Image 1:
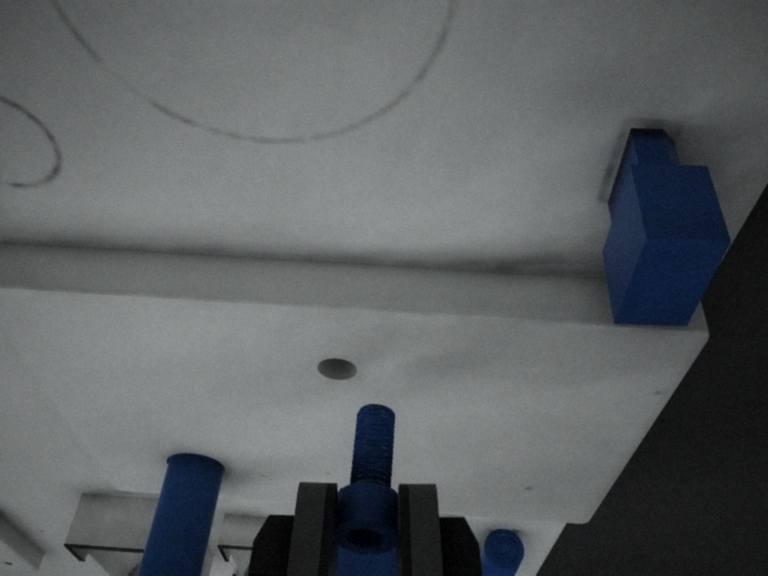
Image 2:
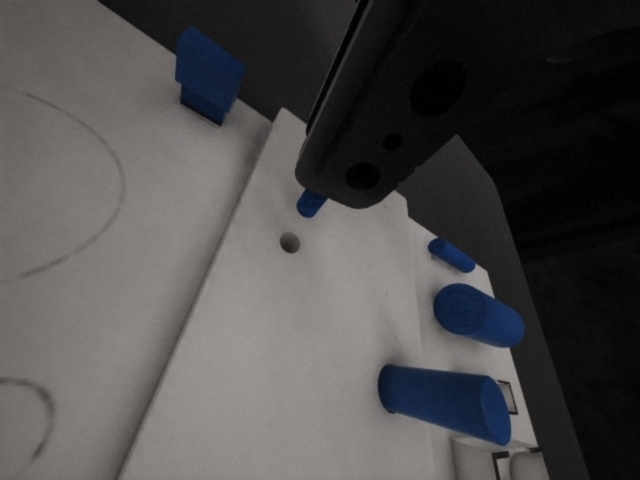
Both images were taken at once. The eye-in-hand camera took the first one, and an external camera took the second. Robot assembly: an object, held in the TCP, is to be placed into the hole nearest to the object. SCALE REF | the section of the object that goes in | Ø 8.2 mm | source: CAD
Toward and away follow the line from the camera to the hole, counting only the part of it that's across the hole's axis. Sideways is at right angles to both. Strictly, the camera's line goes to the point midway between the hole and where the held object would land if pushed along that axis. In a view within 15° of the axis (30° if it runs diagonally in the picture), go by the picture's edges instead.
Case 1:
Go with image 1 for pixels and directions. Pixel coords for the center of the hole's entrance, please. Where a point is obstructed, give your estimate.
(337, 369)
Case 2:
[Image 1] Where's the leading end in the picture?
(376, 413)
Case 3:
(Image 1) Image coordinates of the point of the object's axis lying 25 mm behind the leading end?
(367, 520)
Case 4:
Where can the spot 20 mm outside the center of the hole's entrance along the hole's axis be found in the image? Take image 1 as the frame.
(326, 451)
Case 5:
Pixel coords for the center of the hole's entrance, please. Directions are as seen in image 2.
(290, 242)
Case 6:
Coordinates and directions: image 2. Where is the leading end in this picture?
(305, 209)
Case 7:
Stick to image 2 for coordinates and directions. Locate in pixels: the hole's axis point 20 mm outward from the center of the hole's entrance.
(318, 221)
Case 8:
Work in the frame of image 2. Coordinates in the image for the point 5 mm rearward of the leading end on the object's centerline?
(310, 201)
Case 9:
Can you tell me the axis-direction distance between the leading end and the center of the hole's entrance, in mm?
11.2 mm
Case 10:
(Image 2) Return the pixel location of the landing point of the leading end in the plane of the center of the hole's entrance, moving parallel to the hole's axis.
(292, 221)
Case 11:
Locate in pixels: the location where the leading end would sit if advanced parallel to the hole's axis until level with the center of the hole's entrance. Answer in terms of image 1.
(380, 369)
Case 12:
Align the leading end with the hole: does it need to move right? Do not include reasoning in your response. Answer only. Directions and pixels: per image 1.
no
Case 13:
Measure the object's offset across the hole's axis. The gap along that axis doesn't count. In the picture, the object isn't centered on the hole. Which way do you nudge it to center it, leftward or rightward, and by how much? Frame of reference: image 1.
Leftward, 9.5 mm
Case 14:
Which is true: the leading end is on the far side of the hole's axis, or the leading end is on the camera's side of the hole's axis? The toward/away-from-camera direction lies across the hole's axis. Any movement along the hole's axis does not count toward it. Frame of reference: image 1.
camera's side
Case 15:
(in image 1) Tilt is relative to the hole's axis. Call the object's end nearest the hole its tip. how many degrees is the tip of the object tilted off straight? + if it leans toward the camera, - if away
-10°
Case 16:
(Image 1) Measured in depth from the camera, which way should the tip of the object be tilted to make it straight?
Toward the camera
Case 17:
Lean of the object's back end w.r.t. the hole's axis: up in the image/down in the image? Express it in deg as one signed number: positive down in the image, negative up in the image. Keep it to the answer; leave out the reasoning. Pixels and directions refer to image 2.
-8
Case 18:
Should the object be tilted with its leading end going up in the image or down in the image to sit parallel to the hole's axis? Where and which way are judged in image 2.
up
